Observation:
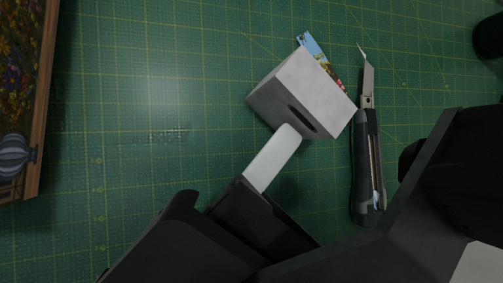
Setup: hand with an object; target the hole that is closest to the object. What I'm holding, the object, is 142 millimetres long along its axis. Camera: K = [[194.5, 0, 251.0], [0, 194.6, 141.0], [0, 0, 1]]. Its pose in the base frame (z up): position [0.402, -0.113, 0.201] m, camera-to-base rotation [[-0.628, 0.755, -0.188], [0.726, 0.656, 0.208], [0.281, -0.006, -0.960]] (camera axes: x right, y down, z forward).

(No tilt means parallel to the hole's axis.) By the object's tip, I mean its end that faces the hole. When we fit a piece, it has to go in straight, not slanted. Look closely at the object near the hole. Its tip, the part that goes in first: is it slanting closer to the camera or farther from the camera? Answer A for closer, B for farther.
A

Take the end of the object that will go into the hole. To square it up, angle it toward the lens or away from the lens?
Away from the lens

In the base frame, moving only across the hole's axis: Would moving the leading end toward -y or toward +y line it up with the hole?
-y

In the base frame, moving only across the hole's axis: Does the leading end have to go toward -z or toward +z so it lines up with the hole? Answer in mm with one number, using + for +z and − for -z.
14.2

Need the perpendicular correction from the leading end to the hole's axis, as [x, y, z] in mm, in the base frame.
[0.0, -5.6, 14.2]
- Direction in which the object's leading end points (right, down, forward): [0.63, -0.77, 0.12]

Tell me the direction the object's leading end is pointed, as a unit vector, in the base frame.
[-1.00, -0.02, 0.07]
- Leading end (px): (294, 129)
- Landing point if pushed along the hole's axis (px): (298, 125)
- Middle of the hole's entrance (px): (302, 119)

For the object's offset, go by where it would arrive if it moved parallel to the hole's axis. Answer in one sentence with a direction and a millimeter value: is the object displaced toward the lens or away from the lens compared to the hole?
It is displaced 15.2 mm away from the lens.

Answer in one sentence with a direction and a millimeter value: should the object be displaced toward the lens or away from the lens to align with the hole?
It should be displaced 15.2 mm toward the lens.
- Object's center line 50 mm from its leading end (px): (257, 176)
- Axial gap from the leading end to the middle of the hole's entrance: 4.8 mm
